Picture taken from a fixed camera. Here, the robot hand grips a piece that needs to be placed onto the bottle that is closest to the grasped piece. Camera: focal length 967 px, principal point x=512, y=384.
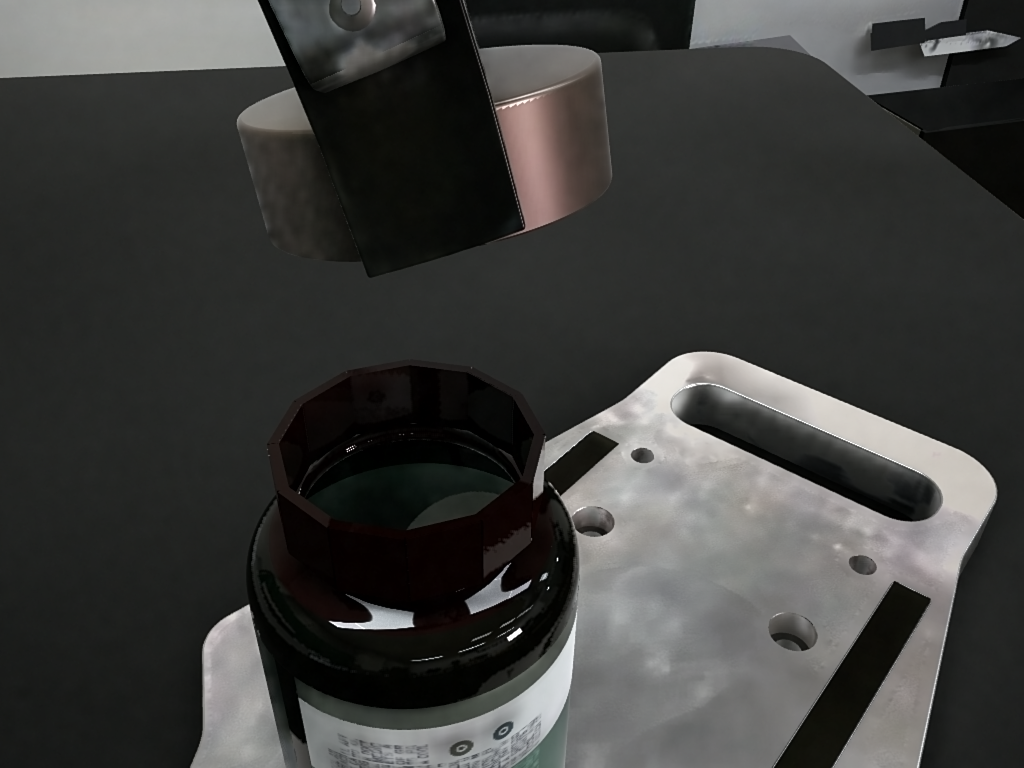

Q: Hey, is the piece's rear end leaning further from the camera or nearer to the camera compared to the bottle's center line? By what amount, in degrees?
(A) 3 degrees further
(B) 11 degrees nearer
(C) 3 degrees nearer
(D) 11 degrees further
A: D

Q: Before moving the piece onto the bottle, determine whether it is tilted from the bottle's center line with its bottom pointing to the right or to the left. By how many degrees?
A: 8 degrees right

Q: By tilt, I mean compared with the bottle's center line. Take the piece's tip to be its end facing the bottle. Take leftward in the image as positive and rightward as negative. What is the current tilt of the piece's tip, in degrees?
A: -8°

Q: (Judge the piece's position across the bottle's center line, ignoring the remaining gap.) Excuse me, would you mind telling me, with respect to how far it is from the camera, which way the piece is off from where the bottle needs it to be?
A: Too far from the camera

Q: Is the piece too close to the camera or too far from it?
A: Too far
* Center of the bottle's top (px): x=407, y=438
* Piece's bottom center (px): x=440, y=198
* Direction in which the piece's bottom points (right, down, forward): [0.15, 0.88, 0.45]
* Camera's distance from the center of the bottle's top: 17.1 cm
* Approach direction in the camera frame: [-0.01, 0.80, 0.60]
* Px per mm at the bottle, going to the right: 5.7
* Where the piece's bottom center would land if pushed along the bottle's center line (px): x=447, y=404
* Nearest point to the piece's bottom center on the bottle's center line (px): x=392, y=228
